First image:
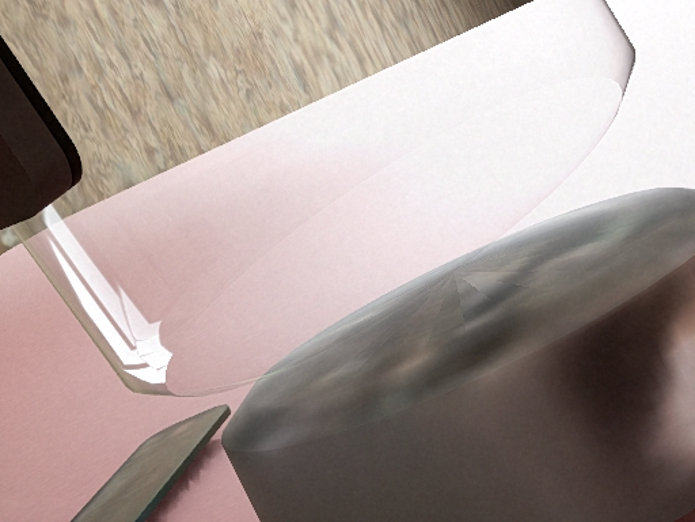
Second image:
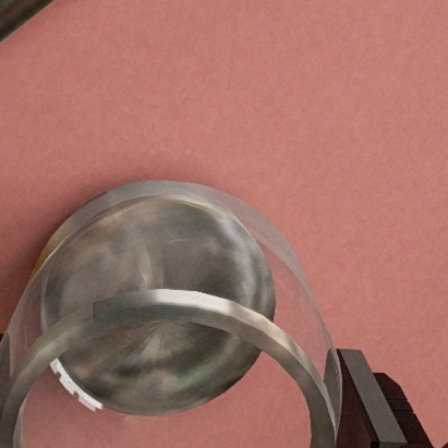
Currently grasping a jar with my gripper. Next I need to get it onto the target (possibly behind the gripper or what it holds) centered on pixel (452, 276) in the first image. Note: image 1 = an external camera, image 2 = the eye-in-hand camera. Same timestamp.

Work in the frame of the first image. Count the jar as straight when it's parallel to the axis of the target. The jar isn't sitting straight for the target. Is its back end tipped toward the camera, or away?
Toward
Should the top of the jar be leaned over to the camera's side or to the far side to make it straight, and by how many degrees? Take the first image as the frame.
To the far side, 7 degrees.
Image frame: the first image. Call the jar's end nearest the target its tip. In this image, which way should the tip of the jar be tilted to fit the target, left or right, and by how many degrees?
Left, 8 degrees
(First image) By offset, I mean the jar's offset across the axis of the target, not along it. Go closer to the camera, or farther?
Closer.
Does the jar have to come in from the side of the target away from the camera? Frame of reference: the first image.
Yes
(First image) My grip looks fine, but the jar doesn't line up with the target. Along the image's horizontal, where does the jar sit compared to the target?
To the left of it.
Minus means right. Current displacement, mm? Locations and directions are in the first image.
5 mm
